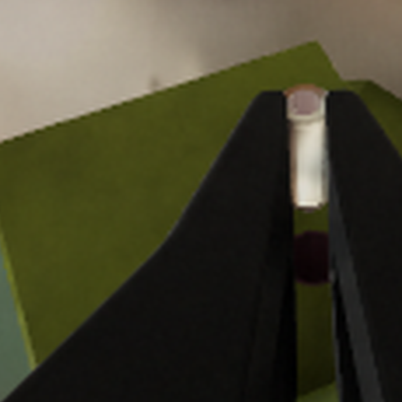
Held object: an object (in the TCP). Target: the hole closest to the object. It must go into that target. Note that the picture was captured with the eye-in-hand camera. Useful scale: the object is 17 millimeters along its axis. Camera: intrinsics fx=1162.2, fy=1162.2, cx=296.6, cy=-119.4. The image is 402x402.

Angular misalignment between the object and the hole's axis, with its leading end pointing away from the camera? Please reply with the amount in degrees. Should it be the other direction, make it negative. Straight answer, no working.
+2
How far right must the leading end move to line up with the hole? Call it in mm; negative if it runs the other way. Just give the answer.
+0.2
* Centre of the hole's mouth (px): (313, 257)
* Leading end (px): (309, 209)
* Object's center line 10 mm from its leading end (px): (306, 147)
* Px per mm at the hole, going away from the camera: 7.8
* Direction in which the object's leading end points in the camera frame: [0.04, 0.78, 0.63]
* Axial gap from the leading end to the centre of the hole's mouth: 10.8 mm
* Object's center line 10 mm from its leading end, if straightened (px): (306, 144)
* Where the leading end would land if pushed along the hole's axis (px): (311, 272)
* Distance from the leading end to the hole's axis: 1.9 mm
